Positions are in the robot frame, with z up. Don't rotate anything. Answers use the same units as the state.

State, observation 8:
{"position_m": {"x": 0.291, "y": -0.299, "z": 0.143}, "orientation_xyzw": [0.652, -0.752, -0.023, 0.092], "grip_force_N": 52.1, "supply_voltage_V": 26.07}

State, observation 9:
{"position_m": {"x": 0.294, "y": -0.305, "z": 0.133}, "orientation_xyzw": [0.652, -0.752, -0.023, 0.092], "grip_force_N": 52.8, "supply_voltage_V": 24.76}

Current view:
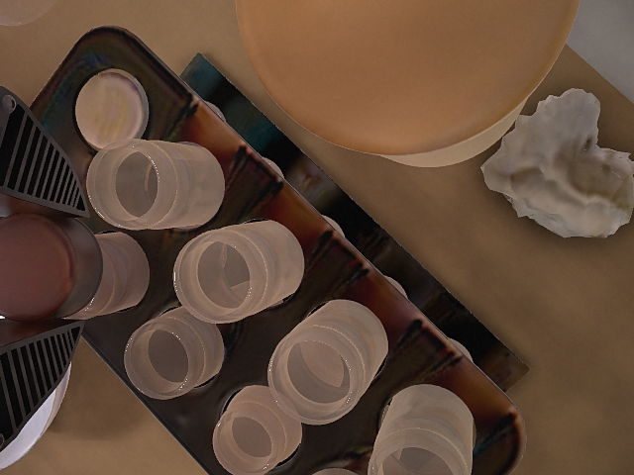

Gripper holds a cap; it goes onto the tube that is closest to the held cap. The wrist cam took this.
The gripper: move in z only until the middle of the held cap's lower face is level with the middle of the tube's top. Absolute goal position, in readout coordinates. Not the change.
{"x": 0.294, "y": -0.305, "z": 0.113}

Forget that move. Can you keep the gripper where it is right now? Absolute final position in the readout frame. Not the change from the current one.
{"x": 0.294, "y": -0.305, "z": 0.133}

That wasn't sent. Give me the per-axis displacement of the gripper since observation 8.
{"x": 0.003, "y": -0.006, "z": -0.010}
